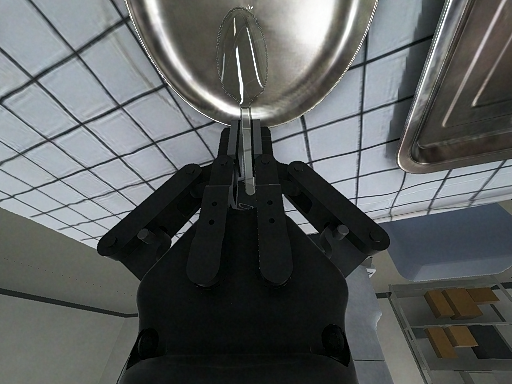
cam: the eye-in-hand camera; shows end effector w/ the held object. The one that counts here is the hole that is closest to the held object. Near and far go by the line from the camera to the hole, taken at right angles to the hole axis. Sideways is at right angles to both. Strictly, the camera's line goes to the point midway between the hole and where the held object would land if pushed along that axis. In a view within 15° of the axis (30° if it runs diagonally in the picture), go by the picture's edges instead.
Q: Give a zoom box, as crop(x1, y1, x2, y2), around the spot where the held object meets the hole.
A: crop(190, 140, 290, 240)
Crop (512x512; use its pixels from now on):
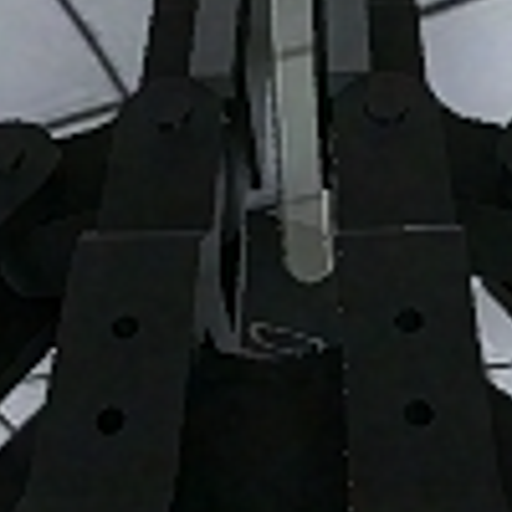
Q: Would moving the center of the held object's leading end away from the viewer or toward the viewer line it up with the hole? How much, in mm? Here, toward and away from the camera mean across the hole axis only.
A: 4 mm toward
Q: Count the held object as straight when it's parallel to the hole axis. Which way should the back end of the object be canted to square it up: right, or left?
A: It should be canted right.
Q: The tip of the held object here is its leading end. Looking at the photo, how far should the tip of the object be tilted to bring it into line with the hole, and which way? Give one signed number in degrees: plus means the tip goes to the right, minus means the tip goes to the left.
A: -23°
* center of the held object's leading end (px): x=311, y=282
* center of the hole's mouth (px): x=287, y=341
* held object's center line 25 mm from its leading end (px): x=304, y=182
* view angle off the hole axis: 41 degrees
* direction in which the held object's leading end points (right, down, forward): [0.03, 0.74, 0.67]
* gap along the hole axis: 15 mm
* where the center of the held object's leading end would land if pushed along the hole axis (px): x=287, y=326
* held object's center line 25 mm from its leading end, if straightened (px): x=358, y=197
